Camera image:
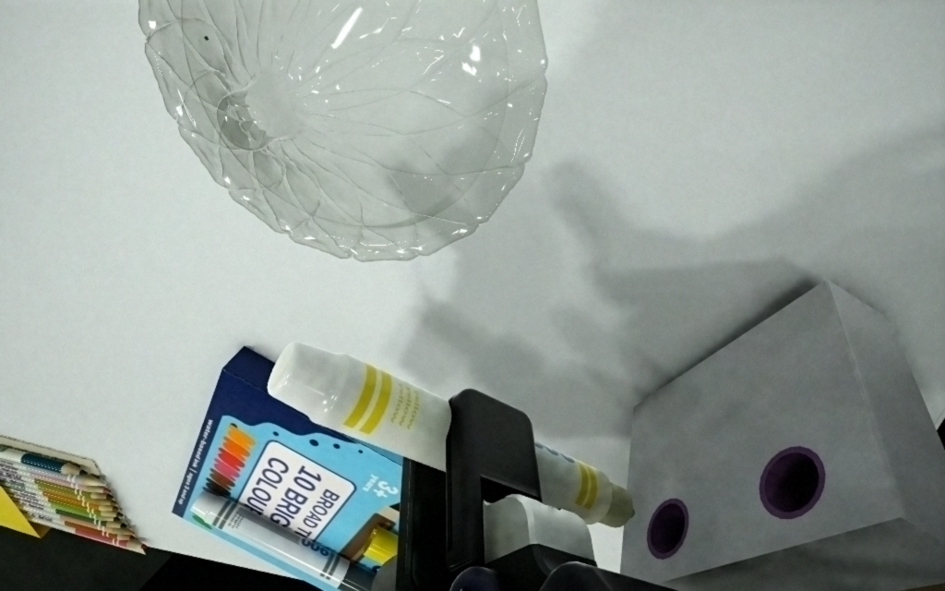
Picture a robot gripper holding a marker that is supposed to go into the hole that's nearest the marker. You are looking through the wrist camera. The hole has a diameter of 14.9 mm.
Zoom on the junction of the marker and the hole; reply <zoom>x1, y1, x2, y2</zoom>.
<zoom>490, 351, 730, 591</zoom>
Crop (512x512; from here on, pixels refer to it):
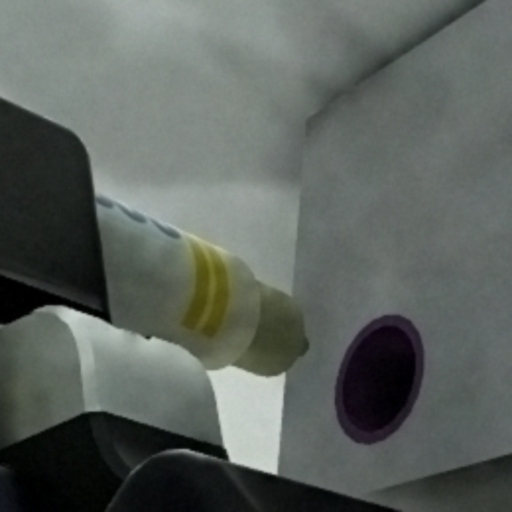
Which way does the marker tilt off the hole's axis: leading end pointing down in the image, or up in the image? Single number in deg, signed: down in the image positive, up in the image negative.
-4
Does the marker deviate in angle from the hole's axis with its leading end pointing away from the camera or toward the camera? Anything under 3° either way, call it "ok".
away
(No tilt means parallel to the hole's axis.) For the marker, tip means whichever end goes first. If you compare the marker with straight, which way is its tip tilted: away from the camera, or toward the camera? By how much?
Away from the camera, 22 degrees
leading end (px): x=303, y=346
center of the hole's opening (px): x=377, y=377
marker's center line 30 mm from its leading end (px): x=159, y=286
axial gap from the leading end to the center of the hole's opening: 12.4 mm
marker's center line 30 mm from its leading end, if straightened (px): x=121, y=246
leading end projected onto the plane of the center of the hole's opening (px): x=377, y=387
